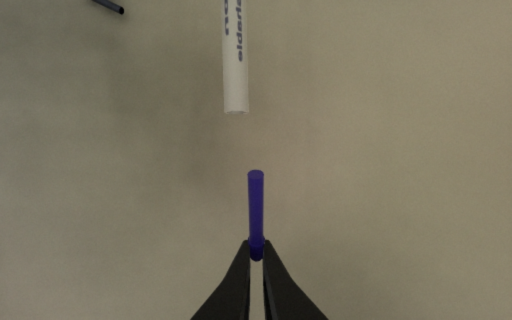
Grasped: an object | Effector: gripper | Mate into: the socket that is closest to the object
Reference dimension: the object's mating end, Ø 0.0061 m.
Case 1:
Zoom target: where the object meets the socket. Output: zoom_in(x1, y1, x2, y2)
zoom_in(110, 40, 350, 280)
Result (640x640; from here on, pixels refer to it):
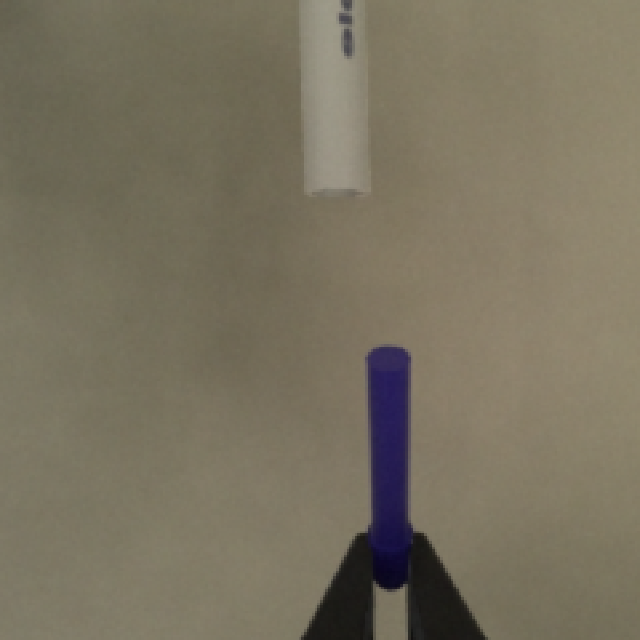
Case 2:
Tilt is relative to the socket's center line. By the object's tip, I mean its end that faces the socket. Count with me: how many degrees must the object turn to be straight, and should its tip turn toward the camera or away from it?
28 degrees, away from the camera.
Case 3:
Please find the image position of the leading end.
[388, 358]
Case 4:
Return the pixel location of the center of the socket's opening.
[337, 193]
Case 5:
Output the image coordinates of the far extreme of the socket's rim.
[338, 197]
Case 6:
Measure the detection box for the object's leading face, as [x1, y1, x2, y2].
[366, 345, 410, 371]
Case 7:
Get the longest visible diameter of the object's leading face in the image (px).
44
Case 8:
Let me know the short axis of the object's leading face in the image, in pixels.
26
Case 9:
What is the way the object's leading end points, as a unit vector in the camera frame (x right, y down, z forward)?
[-0.01, -0.85, -0.53]
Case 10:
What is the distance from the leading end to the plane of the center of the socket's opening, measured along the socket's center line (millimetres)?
21.6
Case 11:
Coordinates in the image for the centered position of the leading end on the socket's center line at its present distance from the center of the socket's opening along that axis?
[342, 362]
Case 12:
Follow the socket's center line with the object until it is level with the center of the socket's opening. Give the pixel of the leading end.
[384, 196]
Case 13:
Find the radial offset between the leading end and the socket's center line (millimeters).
6.6
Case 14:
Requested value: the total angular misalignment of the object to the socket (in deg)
28
